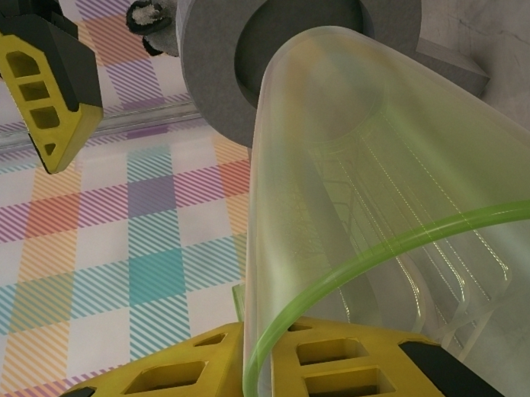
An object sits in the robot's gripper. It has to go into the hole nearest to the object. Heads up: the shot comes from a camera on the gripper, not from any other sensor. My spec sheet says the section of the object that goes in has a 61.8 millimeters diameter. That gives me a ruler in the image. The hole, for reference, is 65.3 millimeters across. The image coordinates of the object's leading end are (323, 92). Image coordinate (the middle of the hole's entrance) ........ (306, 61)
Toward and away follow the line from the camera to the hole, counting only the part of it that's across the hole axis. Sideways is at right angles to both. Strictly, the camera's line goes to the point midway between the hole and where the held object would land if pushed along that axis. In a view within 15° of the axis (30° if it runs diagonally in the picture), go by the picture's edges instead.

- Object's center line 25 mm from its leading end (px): (334, 116)
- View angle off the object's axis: 25 degrees
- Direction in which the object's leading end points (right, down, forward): [-0.13, -0.64, 0.76]
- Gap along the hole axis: 0.0090 m
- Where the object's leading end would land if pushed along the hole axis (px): (317, 81)
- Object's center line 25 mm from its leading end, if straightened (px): (340, 126)
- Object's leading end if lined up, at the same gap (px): (311, 72)
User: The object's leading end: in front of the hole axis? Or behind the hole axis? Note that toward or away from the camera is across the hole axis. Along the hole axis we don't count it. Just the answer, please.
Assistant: Behind
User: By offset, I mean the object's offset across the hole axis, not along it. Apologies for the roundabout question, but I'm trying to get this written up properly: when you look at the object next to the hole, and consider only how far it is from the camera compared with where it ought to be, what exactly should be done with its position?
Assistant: Move it closer to the camera
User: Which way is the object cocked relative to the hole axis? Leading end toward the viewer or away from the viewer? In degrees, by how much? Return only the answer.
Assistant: 14 degrees away
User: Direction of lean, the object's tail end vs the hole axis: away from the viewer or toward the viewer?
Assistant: Toward
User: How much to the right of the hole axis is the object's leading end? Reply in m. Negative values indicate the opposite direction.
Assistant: 0.0004
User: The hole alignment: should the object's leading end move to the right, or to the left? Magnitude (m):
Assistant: 0.0004 m left
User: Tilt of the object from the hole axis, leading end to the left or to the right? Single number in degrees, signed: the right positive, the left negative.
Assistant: 0
